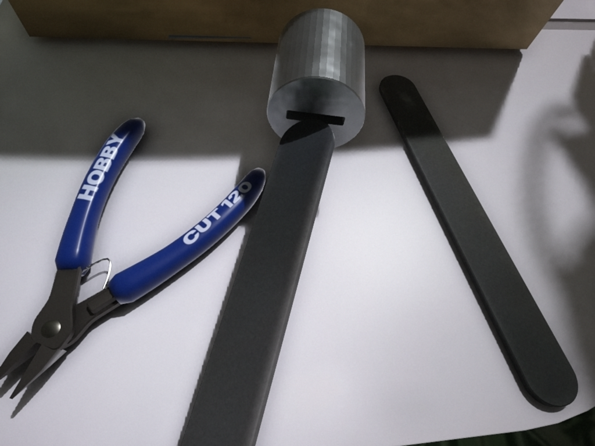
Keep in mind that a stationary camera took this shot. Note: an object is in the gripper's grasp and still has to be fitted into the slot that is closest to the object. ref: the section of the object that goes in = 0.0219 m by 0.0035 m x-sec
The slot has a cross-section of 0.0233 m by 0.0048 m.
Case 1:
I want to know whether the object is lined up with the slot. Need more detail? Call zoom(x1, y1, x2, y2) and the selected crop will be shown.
zoom(200, 70, 450, 320)
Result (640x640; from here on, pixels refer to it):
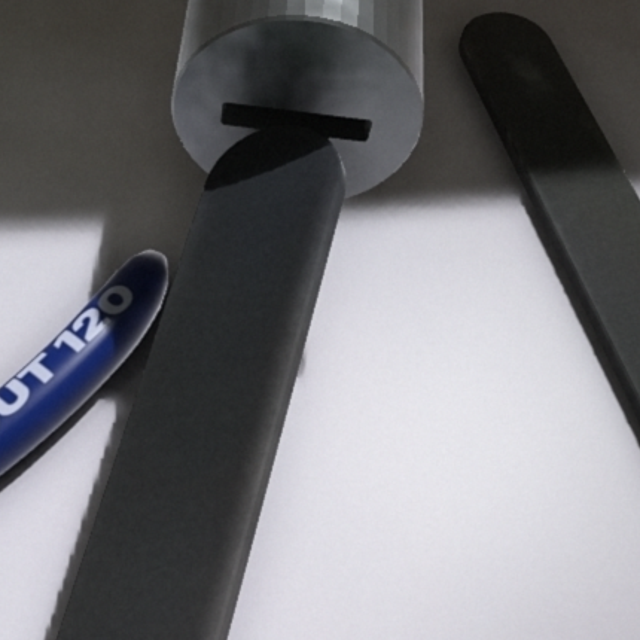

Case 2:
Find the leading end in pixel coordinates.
(290, 130)

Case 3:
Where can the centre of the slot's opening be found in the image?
(295, 122)

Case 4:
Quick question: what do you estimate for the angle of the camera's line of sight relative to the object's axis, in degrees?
55

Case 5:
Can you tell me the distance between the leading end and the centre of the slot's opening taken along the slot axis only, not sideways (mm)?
1.3

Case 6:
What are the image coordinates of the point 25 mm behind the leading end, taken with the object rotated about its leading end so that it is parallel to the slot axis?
(279, 259)

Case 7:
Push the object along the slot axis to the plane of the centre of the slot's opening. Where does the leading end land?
(291, 124)

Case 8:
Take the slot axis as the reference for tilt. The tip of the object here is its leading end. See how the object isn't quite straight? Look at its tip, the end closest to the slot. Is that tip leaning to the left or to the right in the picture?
Right

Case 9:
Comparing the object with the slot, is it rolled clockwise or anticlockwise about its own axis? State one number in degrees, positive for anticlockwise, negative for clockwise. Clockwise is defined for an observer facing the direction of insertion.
23

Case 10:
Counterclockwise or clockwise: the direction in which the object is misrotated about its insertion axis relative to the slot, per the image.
counterclockwise

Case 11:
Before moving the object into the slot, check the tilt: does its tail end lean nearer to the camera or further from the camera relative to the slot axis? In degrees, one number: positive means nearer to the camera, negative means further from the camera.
-9
